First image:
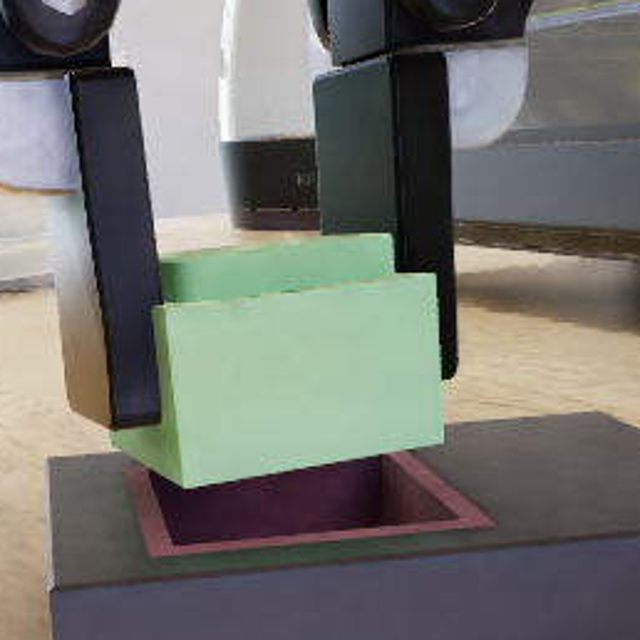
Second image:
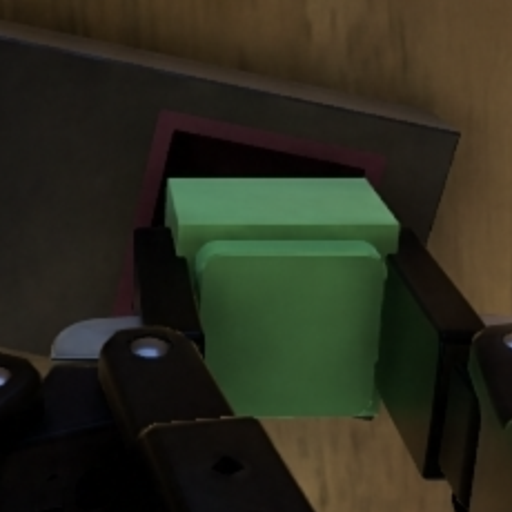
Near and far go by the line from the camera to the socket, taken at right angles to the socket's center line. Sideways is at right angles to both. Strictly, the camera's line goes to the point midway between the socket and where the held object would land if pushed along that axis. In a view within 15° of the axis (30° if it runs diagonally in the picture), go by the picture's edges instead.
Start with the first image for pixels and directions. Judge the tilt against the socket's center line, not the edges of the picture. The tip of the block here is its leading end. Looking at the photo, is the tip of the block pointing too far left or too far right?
It's pointing too far right.
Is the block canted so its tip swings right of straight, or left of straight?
Right
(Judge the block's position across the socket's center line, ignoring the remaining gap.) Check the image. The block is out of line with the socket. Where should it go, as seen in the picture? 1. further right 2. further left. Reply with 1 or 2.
1
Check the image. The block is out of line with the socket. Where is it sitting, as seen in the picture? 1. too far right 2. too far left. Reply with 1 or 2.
2
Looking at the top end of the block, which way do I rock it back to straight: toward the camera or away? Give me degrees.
Toward the camera, 3.1°
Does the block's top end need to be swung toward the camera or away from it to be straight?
The top end needs to be swung toward the camera.
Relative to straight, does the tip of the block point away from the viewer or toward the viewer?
toward
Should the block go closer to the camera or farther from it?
Closer
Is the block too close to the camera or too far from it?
Too far
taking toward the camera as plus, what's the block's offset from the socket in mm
-2 mm
